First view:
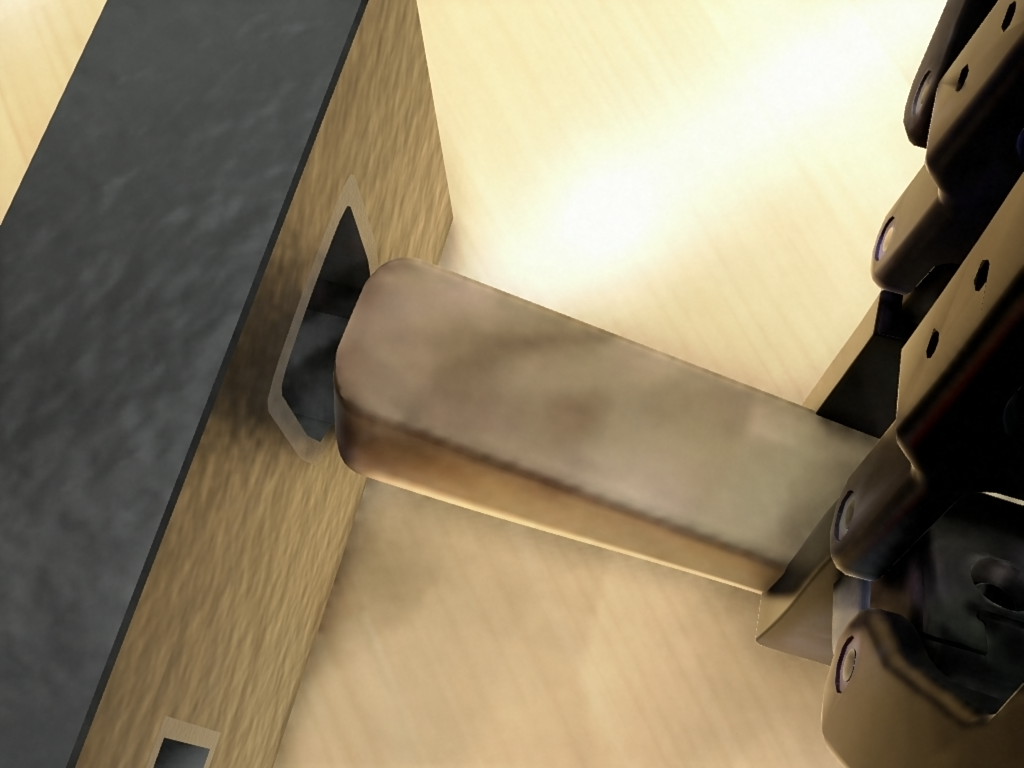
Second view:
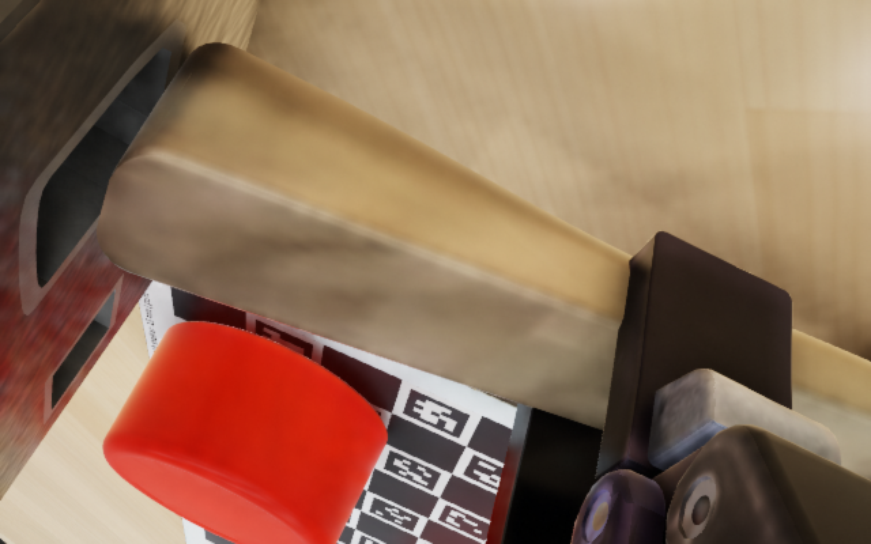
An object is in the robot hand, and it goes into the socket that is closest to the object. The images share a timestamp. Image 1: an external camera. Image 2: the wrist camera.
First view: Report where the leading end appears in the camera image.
(347, 362)
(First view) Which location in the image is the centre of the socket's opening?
(333, 334)
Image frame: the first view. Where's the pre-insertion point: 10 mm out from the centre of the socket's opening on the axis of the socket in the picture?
(403, 351)
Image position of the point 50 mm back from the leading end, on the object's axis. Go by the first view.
(692, 461)
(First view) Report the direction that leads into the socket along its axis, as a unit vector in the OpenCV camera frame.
[-0.96, -0.24, 0.13]
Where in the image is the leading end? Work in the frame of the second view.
(142, 133)
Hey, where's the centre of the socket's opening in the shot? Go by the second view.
(104, 165)
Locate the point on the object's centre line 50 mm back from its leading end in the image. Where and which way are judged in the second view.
(482, 308)
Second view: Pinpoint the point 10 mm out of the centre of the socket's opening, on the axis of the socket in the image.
(175, 206)
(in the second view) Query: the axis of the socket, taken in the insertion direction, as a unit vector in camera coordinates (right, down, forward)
[-0.86, -0.50, -0.10]
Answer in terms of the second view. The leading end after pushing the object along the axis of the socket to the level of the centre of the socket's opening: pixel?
(135, 129)
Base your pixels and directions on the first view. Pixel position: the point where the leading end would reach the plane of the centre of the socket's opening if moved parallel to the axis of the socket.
(340, 360)
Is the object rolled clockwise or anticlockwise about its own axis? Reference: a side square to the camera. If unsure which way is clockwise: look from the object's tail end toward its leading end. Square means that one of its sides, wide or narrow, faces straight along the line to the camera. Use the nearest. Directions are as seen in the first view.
Clockwise
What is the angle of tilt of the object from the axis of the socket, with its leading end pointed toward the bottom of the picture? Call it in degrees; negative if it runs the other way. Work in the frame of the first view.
-2
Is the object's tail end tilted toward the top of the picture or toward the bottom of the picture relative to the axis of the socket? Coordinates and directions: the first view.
Down
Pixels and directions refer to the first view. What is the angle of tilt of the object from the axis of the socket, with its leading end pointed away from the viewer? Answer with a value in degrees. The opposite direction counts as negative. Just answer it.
-3
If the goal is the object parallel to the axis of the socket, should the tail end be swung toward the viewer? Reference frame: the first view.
Yes
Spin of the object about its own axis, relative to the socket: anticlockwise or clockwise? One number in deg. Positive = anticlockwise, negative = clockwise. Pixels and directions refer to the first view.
-10
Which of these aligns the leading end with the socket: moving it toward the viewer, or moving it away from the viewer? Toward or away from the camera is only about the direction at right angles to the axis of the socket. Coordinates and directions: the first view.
Toward
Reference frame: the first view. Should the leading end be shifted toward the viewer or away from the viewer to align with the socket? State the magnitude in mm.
Toward, 7 mm
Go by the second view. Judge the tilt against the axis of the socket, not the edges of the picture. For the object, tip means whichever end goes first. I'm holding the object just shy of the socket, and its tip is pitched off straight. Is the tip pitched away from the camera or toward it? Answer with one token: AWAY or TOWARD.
TOWARD
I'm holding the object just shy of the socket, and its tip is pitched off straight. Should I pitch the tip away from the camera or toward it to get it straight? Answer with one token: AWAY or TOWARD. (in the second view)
AWAY
